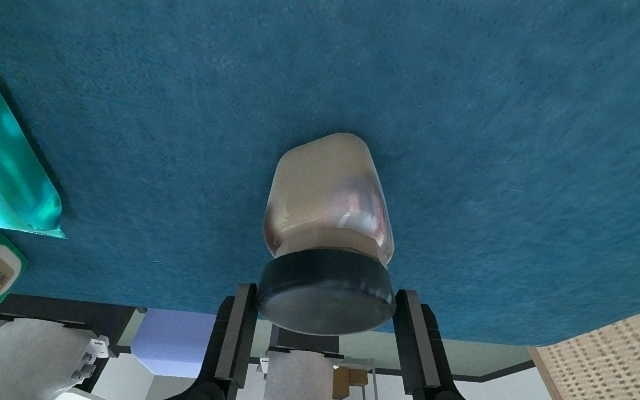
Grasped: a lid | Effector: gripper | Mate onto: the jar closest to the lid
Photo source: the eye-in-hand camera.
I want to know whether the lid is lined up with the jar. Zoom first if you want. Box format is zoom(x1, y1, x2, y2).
zoom(190, 190, 400, 400)
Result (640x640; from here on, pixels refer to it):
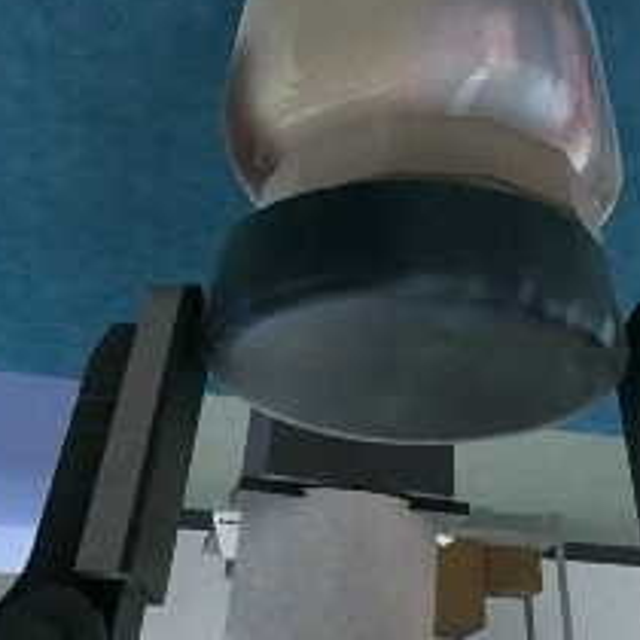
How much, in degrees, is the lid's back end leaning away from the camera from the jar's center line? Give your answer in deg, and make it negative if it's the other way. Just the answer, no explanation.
1
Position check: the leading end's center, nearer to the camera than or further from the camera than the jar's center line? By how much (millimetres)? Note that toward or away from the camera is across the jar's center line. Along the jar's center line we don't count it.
5 mm nearer
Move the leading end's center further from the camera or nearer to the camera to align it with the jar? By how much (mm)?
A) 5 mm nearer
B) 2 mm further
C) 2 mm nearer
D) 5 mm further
D
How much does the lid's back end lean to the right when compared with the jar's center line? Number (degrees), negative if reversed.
0
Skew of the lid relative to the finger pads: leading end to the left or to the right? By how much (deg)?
0°
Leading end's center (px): [412, 292]
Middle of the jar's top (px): [427, 269]
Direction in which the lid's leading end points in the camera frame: [0.03, -0.72, 0.70]
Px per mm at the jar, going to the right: 5.6
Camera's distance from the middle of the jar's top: 14.4 cm
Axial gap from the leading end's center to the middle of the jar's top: 7 mm
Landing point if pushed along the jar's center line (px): [413, 254]
